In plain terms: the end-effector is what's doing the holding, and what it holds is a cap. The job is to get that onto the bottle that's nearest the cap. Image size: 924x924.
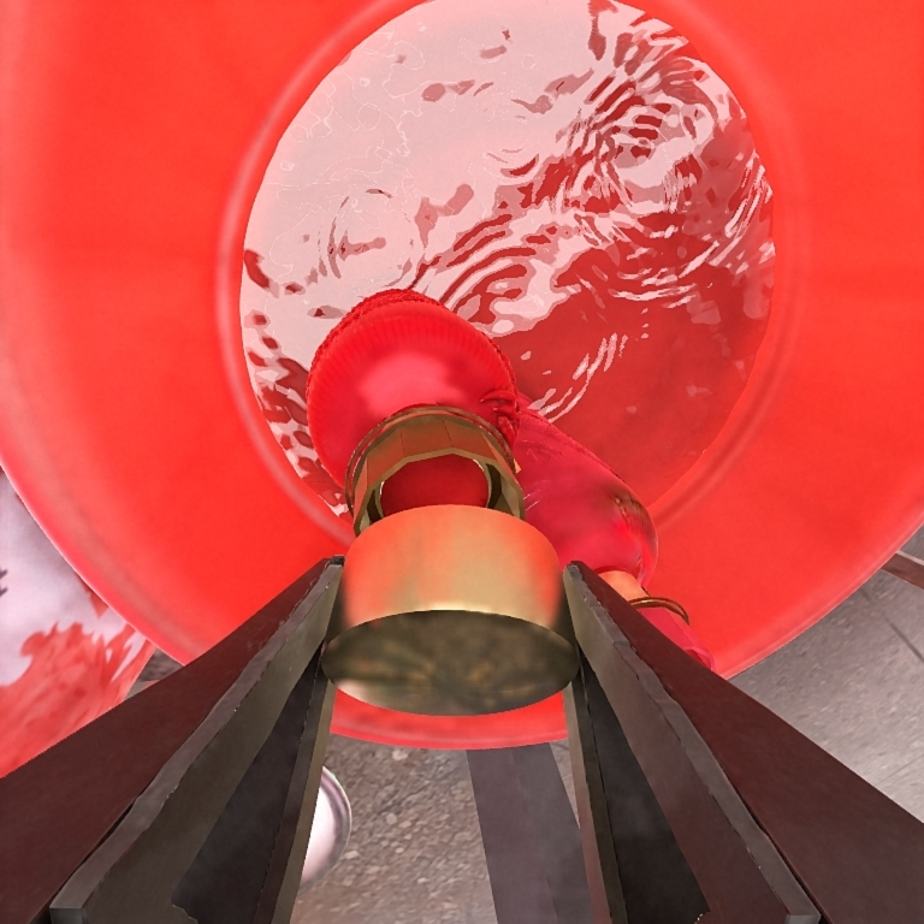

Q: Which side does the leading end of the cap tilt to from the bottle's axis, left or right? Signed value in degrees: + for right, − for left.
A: +13

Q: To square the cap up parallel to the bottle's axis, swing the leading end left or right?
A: Left

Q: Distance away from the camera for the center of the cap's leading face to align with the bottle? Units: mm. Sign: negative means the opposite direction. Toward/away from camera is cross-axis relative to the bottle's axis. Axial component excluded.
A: -5.3

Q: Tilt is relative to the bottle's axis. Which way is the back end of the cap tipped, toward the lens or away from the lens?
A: Away from the lens

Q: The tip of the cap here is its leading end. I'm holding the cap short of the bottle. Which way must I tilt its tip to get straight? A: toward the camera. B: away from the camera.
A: B

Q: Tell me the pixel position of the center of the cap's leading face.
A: (452, 573)

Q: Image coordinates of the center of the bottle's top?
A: (443, 527)

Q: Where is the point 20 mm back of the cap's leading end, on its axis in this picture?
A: (450, 663)

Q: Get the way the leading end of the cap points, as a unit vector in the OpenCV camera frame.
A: [0.00, -0.68, 0.73]

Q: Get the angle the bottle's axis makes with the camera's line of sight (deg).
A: 36°

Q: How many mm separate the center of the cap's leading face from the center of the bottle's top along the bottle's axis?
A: 10.3 mm

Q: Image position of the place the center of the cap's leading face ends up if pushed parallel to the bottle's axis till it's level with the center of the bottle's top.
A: (445, 545)

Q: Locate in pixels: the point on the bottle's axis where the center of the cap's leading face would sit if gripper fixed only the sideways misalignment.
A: (450, 554)

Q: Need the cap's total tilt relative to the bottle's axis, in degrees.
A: 19°
